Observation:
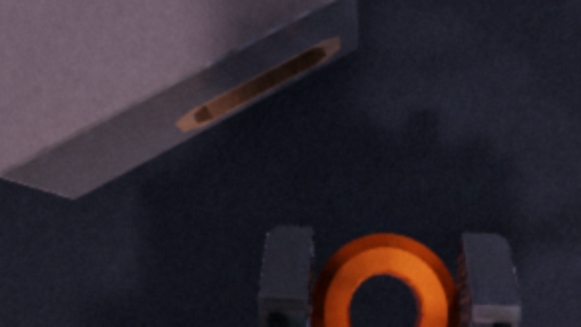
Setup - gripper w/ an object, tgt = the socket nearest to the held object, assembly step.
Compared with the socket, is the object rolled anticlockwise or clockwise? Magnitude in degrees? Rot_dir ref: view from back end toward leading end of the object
2° clockwise
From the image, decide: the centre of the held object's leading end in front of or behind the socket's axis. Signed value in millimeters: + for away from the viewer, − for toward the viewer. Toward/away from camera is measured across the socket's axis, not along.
-2.5
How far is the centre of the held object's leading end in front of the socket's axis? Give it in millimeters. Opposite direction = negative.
2.5
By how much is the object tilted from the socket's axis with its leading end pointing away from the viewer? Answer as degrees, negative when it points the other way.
0
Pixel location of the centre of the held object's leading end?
(349, 243)
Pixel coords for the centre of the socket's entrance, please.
(260, 84)
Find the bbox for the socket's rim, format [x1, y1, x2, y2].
[192, 45, 326, 123]
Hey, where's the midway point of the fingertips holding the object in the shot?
(385, 281)
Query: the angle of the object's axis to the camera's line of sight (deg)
88
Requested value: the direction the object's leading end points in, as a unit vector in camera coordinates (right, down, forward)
[-0.47, -0.84, 0.27]
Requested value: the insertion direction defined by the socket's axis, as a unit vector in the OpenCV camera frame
[-0.48, -0.84, 0.27]
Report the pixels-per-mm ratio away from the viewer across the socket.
1.1
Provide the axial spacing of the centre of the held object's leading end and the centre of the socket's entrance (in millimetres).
33.8
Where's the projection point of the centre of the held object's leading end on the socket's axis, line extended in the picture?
(345, 246)
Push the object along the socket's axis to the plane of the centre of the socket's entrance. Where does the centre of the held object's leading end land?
(263, 80)
